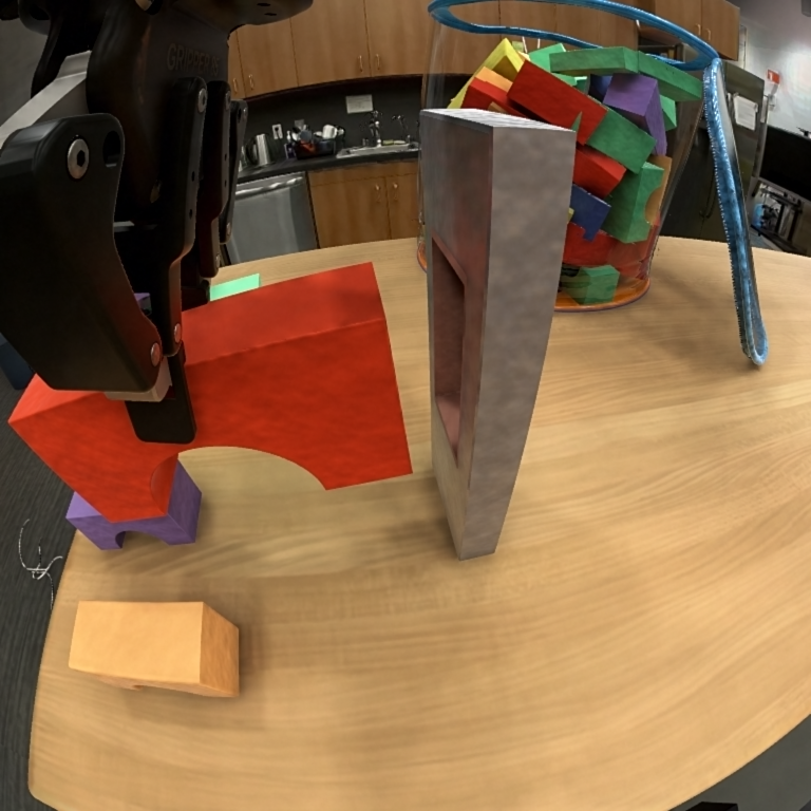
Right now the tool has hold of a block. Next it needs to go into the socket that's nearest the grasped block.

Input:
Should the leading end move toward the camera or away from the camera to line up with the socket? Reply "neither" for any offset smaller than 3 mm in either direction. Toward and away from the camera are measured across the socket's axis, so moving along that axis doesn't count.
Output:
Toward
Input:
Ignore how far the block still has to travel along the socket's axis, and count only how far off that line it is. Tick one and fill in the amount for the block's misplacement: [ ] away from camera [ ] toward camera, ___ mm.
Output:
Away from camera, 4.4 mm
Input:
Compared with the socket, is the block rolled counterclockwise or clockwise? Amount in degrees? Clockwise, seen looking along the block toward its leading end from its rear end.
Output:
Clockwise, 1.3 degrees
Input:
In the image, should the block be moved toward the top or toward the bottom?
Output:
Top
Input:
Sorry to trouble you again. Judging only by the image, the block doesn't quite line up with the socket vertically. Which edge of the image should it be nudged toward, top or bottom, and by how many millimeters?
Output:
Top, 4.2 mm
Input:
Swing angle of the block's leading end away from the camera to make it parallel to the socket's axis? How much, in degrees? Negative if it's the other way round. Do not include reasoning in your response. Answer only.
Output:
2.4
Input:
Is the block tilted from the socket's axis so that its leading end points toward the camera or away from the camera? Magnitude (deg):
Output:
Toward, 2.4 degrees
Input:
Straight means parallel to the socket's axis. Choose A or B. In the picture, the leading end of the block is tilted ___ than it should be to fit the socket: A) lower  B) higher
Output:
B
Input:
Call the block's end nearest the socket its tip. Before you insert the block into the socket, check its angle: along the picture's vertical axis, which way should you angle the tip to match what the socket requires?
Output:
Down
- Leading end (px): x=393, y=375
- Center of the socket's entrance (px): x=446, y=355
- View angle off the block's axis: 88.6 degrees
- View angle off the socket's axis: 78.4 degrees
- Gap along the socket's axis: 19.1 mm
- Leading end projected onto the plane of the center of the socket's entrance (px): x=445, y=366
